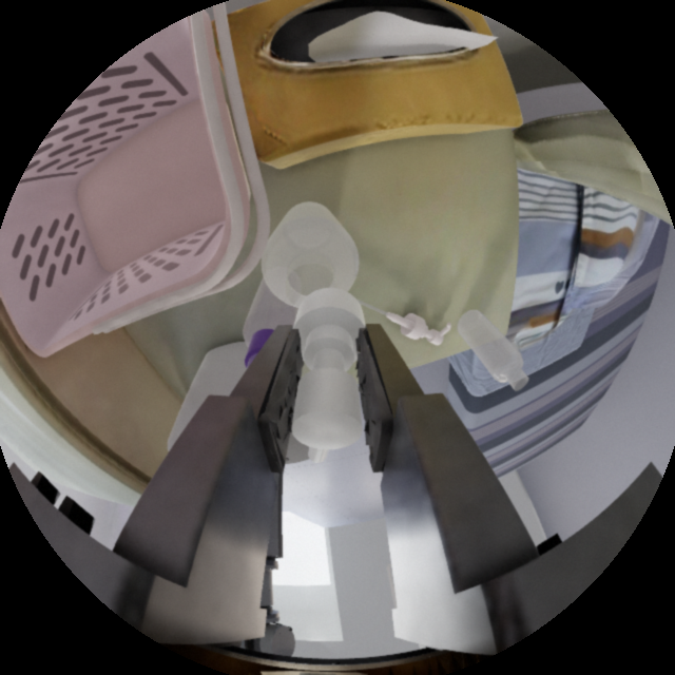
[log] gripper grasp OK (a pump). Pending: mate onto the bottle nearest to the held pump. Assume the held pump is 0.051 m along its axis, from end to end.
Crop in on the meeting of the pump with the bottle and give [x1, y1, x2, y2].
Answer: [150, 240, 480, 570]
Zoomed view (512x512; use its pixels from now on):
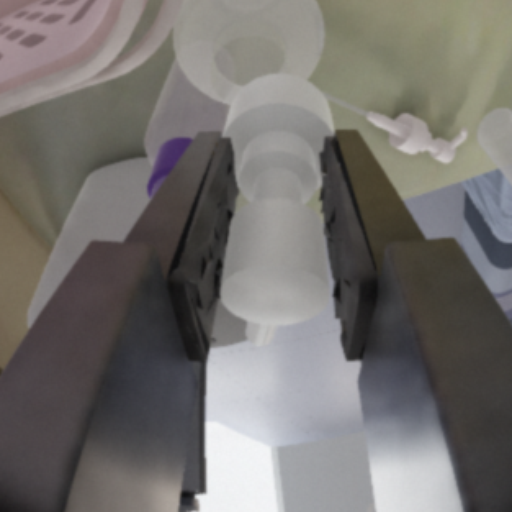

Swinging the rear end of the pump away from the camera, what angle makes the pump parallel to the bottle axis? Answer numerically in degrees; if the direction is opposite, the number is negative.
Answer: 0

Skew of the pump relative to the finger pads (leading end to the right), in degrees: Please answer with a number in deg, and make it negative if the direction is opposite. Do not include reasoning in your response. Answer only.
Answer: 1

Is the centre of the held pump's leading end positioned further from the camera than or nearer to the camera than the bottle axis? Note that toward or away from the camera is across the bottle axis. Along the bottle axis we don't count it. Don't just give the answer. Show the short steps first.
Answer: Leading end at [280, 119], bottle at [249, 53]
Gap along the axis ≈ 16.2 mm
Pushed straight on, it lands at [274, 90]
Its miss has a component of 39.5 px further from the camera
Scale that way ≈ 3.33 px/mm
Offset = 39.5 / 3.33 = 11.9 mm
Final answer: Further

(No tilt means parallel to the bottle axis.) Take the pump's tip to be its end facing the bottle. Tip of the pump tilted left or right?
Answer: Right

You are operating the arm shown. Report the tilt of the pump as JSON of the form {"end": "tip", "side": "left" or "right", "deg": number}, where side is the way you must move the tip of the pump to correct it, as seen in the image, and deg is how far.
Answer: {"end": "tip", "side": "left", "deg": 7}

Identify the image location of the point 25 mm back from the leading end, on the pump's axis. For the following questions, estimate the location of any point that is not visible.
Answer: [276, 188]

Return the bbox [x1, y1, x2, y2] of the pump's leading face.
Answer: [229, 73, 330, 160]

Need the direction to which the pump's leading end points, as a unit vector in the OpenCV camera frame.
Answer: [0.00, -0.59, 0.81]

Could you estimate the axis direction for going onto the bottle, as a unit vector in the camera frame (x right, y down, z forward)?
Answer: [-0.11, -0.58, 0.81]

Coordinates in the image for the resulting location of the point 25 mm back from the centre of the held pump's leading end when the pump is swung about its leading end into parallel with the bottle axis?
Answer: [291, 187]

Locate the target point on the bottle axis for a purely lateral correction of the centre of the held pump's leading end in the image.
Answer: [250, 78]
